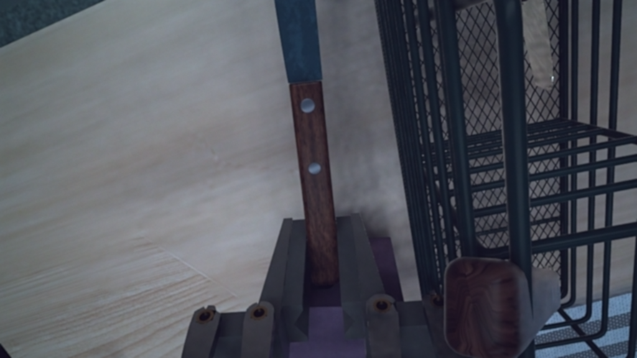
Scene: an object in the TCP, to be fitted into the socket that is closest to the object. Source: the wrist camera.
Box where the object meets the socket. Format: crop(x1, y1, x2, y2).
crop(260, 180, 420, 340)
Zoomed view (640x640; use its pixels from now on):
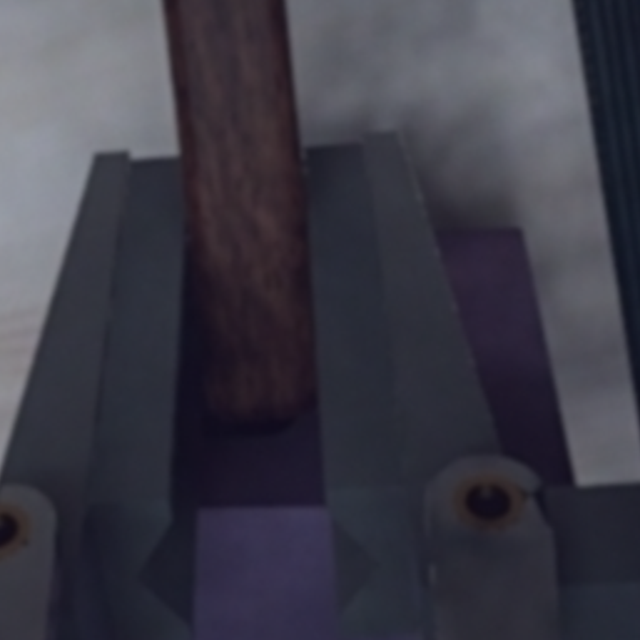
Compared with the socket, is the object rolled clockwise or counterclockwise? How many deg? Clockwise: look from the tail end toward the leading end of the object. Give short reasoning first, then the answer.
Across its leading end, its midline runs from (214, 409) to (321, 398)
Matched to the socket, that would run from (215, 405) to (321, 402)
So it's rolled about 7° counterclockwise
Answer: Counterclockwise, 7°
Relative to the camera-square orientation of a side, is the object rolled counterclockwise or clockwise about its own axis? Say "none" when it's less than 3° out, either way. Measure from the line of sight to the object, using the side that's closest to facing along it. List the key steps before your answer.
Across its leading end, its midline runs from (214, 409) to (321, 398)
Square to the camera, that would run from (214, 410) to (321, 398)
So it's rolled about 1° clockwise
Answer: none
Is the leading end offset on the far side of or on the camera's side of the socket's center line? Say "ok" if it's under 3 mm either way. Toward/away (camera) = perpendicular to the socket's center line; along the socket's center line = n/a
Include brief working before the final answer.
Leading end at (268, 404), socket at (227, 404)
Gap along the axis ≈ 0.9 mm
Pushed straight in, it lands at (268, 410)
Its miss has a component of 10.9 px towards the camera
Scale that way ≈ 4.55 px/mm
Offset = 10.9 / 4.55 = 2.4 mm
Answer: ok
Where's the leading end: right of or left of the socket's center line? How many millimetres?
Right, 5.2 mm
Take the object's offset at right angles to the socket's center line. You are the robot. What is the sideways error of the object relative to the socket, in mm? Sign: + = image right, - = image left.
+5.2 mm
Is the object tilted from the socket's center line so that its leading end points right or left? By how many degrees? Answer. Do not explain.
Right, 1°
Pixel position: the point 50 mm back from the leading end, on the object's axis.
(228, 41)
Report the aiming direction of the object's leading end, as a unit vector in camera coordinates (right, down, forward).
[0.10, 0.94, 0.34]
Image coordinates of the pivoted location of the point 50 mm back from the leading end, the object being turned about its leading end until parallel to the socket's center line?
(232, 36)
